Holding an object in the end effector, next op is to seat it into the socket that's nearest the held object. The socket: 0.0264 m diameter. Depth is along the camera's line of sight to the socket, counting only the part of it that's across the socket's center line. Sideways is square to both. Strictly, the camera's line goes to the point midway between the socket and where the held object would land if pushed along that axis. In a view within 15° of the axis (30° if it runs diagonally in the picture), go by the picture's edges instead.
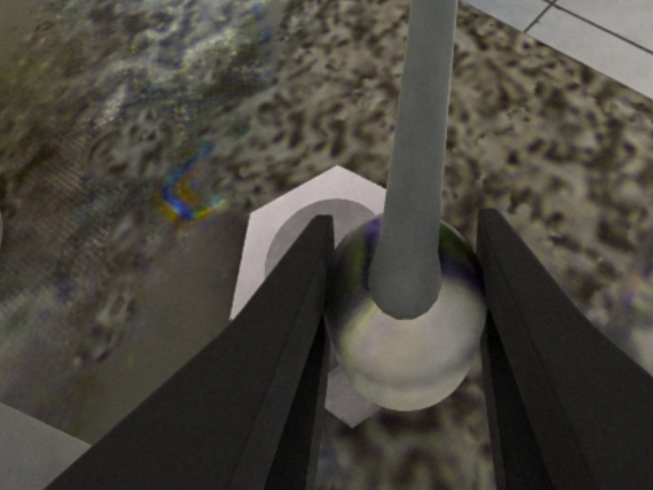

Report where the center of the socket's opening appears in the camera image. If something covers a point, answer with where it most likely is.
(327, 260)

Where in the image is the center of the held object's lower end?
(404, 323)

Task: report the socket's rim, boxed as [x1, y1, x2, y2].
[264, 198, 392, 331]

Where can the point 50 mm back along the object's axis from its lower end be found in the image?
(405, 205)

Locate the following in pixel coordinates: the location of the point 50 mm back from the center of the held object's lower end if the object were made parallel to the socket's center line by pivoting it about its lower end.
(345, 176)

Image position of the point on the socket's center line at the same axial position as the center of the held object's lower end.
(317, 240)

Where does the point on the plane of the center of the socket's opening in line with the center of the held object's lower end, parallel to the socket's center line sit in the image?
(411, 341)

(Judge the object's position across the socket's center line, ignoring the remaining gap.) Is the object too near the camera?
Yes

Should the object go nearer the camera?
No

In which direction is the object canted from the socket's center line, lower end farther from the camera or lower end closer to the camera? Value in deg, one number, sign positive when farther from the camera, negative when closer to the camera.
8

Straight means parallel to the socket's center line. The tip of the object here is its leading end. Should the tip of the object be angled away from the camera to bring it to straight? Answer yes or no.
no

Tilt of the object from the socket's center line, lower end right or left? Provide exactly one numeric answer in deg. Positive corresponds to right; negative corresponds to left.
-5

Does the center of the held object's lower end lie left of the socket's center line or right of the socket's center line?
right

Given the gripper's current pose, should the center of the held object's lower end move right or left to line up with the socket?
left
